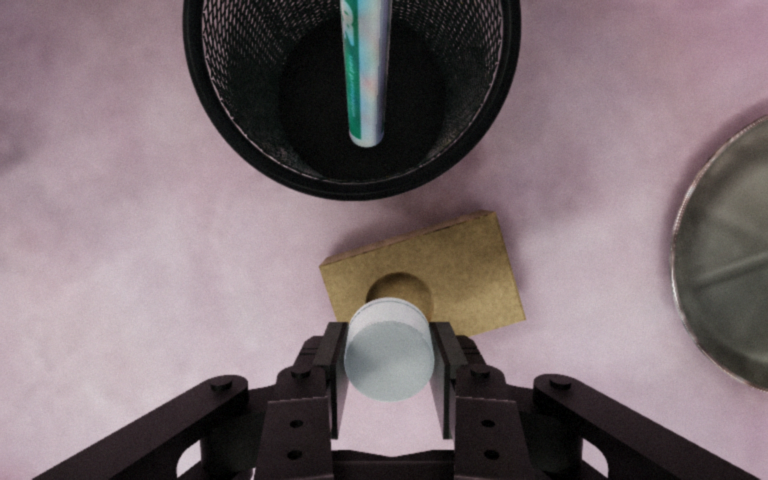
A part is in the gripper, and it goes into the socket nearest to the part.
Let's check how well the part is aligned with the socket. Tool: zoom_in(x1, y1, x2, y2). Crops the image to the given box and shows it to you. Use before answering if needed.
zoom_in(310, 230, 510, 430)
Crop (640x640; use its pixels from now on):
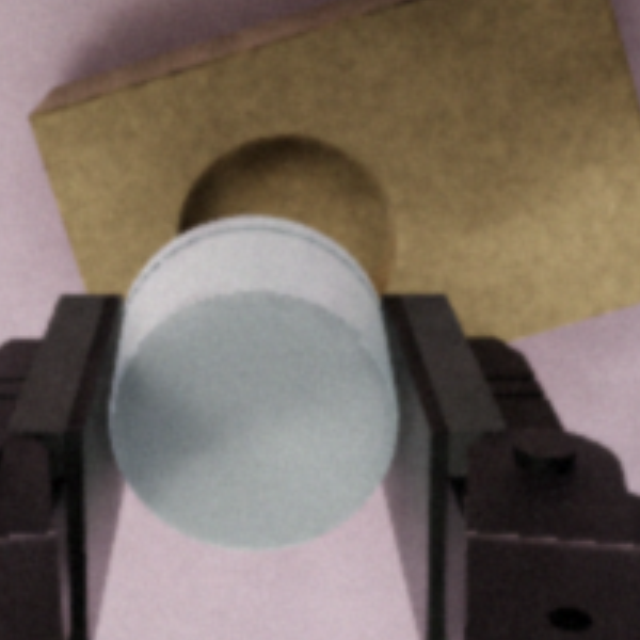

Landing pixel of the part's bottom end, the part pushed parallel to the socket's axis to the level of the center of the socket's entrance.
(251, 255)

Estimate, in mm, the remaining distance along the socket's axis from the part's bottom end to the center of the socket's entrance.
Unclear from nearly end-on: roughly 18 to 38 mm. A side view would settle it.

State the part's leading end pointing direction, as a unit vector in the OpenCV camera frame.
[0.01, -0.24, 0.97]

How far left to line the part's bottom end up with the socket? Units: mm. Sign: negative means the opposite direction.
-5

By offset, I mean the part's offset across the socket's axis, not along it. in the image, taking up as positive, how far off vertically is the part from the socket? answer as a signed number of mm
-2 mm

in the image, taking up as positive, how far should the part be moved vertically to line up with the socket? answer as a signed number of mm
+2 mm

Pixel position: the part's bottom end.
(252, 339)

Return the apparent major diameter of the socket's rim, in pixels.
221

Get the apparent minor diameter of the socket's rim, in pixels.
215

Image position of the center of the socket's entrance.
(286, 244)

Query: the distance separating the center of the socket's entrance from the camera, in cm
19.5 cm

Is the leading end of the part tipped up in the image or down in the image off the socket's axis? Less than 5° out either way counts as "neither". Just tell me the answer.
Up

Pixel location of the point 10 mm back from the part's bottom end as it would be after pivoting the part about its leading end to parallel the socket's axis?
(253, 370)

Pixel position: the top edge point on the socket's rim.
(286, 134)

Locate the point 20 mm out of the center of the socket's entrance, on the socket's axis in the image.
(291, 286)

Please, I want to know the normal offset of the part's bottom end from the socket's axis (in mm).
5
